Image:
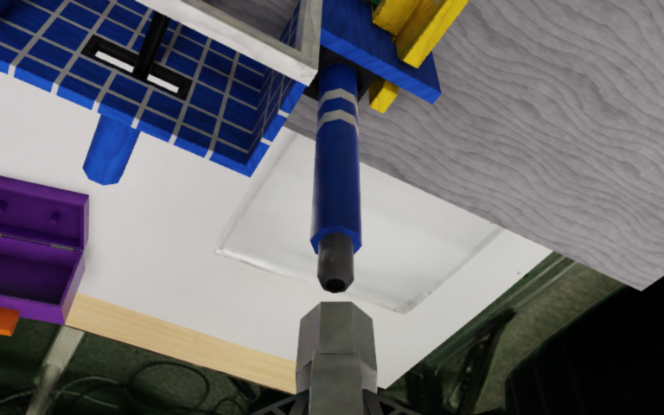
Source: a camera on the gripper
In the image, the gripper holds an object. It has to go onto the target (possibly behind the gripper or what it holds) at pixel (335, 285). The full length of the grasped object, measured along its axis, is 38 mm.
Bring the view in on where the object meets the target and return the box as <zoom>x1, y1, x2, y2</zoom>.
<zoom>230, 195, 450, 415</zoom>
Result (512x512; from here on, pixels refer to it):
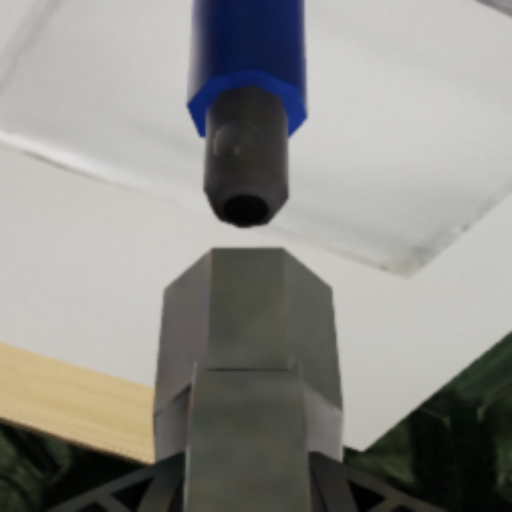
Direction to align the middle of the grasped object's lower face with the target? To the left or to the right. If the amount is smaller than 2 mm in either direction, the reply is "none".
none
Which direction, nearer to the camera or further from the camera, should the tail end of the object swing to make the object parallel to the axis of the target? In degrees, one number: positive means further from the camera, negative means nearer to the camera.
+17
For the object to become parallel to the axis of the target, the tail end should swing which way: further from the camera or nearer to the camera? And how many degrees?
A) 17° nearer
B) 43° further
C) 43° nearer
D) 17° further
D
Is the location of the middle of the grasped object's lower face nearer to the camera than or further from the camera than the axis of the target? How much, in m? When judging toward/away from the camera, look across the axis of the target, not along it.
0.0051 m further
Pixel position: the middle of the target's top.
(246, 209)
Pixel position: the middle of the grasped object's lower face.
(248, 314)
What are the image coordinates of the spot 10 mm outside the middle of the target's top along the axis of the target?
(244, 293)
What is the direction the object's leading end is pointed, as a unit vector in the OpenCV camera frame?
[0.01, -0.43, 0.90]
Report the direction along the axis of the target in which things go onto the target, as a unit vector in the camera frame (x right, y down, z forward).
[0.02, -0.68, 0.73]
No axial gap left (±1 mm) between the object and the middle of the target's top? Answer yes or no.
no
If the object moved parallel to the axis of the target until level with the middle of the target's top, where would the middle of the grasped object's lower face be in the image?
(249, 241)
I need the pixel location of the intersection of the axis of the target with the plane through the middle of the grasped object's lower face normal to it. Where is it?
(245, 282)
